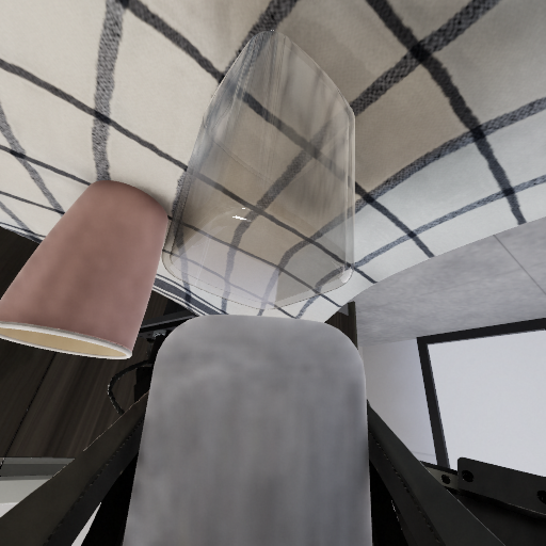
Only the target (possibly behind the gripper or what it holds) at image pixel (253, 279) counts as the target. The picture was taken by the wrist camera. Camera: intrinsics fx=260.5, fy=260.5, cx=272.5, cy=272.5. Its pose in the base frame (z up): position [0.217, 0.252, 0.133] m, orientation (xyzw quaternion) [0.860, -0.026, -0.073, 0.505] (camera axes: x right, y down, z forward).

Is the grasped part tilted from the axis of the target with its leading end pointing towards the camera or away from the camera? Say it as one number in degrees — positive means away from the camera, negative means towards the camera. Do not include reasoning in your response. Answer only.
-16
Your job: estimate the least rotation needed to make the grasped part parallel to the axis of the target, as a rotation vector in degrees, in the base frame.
[-16, 0, 0]
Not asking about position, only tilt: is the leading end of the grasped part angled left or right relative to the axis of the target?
left
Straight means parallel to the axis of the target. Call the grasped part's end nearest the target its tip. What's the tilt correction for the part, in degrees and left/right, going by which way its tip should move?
4° right
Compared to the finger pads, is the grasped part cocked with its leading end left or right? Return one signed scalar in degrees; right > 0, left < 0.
1
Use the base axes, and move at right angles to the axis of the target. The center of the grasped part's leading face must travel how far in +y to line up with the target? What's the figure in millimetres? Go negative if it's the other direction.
6.0
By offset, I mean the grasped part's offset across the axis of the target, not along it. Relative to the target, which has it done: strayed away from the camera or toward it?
away
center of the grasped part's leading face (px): (264, 318)
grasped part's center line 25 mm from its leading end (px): (259, 395)
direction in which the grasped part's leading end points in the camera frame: [0.06, -0.97, 0.21]
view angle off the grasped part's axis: 88°
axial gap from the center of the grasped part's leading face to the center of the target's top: 12.1 mm
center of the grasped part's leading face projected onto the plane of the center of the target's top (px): (267, 287)
